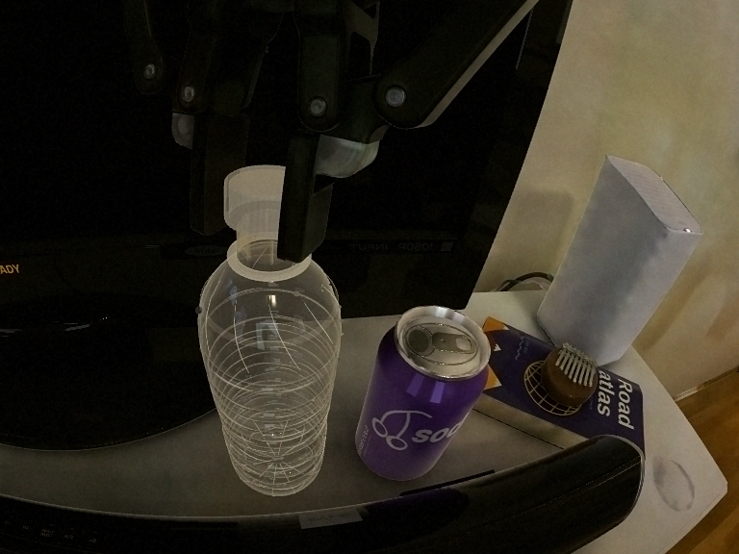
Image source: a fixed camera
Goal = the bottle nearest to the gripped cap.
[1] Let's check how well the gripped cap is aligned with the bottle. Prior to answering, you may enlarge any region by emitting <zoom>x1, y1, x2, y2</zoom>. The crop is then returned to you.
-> <zoom>210, 150, 350, 290</zoom>
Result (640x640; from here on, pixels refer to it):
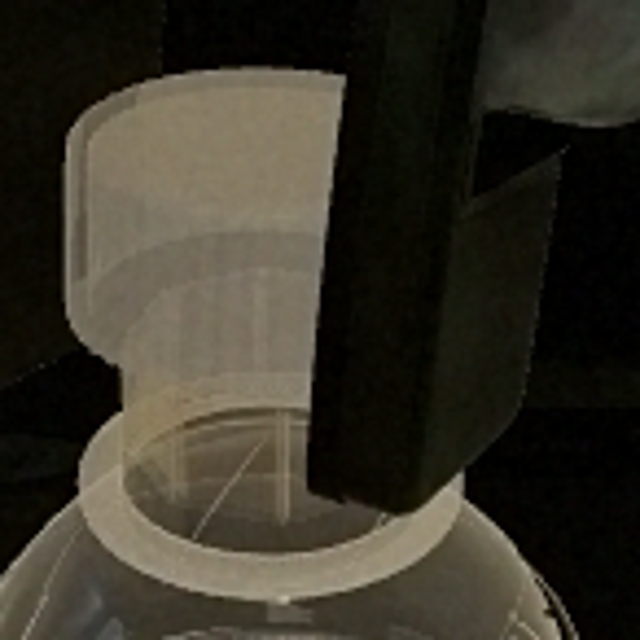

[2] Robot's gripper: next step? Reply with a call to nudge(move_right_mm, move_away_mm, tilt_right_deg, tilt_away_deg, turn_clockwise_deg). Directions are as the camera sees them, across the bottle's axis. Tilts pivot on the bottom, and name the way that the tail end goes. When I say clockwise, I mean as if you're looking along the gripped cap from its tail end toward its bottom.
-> nudge(0.7, 6.6, -1, -2, 0)

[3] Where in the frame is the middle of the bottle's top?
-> (271,335)

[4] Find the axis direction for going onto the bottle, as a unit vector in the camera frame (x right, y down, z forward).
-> [-0.16, 0.79, 0.59]

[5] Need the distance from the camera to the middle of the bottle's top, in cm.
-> 13.6 cm

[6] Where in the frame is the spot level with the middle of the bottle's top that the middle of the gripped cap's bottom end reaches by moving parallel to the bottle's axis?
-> (261,378)
